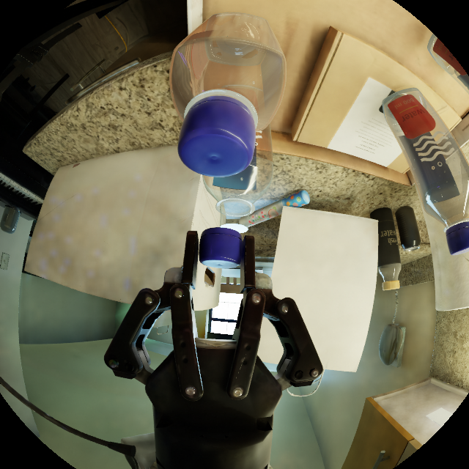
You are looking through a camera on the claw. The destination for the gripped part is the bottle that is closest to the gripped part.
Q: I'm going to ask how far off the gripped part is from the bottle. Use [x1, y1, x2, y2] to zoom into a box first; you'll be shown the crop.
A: [180, 180, 280, 280]
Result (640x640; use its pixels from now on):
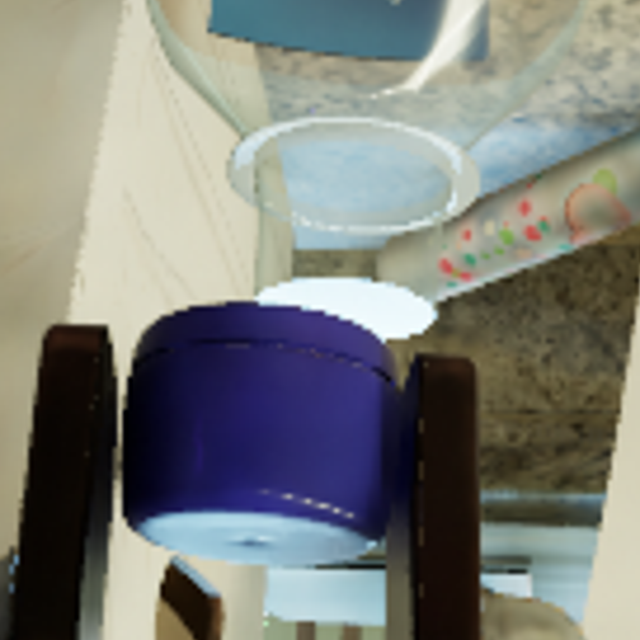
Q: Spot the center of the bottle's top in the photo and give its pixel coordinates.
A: [344, 312]
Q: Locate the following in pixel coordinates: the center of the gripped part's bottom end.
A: [266, 352]
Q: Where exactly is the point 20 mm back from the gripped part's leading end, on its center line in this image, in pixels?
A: [253, 522]
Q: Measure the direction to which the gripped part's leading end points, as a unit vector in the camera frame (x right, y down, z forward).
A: [0.05, -0.93, 0.37]
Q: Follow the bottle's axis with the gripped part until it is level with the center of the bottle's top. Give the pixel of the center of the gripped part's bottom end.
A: [273, 274]
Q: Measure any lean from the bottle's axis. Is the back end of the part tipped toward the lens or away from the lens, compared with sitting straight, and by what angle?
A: Toward the lens, 4°
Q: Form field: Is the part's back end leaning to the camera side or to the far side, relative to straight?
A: The back end leans 4° to the camera side.
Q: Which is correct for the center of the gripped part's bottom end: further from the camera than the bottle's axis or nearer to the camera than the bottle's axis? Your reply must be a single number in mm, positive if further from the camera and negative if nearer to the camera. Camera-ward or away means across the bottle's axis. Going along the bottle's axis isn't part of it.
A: -11.6
